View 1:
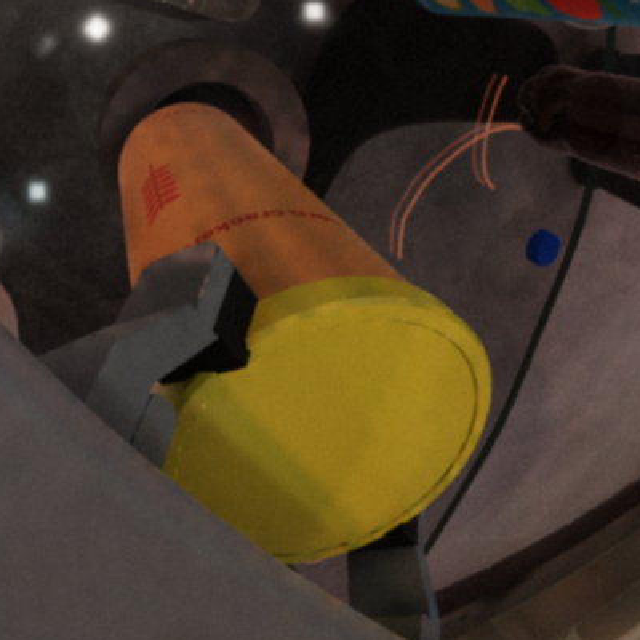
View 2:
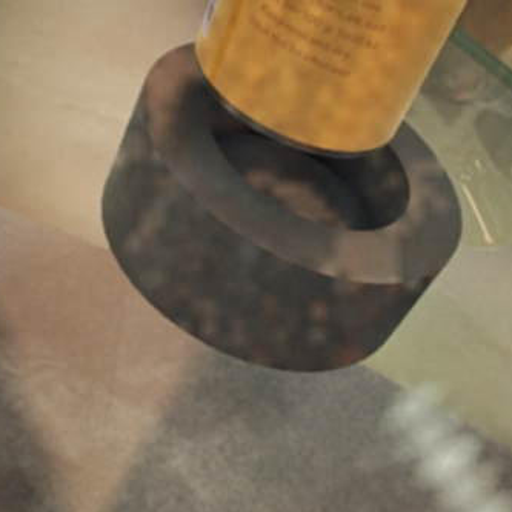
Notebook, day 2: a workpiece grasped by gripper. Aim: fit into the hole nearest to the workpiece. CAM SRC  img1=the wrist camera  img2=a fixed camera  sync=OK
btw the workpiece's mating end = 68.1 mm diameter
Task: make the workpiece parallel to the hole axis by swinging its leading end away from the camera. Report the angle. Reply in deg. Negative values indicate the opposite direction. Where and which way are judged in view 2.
0.8
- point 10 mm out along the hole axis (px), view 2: (326, 126)

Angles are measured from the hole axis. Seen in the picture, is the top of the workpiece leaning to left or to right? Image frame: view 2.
left

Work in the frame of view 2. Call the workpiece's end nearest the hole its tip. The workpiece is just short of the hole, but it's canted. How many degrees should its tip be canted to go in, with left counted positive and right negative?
+3.2°
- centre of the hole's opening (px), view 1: (208, 150)
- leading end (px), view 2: (296, 88)
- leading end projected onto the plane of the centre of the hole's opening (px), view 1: (182, 163)
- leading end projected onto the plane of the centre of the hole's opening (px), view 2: (280, 120)

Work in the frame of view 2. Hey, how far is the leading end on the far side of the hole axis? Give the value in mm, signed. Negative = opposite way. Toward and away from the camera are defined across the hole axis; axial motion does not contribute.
5.9

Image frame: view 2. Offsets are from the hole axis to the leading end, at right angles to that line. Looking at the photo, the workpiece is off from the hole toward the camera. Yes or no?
No
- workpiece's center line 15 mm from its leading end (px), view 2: (314, 48)
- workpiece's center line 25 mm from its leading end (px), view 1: (194, 185)
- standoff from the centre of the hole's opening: 12.9 mm
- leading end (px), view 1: (187, 169)
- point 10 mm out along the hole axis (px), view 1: (213, 154)
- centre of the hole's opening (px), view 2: (313, 150)

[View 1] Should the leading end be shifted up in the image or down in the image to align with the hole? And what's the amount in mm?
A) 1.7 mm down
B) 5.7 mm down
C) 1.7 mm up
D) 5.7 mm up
D

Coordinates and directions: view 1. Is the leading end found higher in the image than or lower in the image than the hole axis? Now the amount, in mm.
5.7 mm lower

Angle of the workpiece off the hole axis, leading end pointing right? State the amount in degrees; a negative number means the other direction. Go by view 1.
2.9
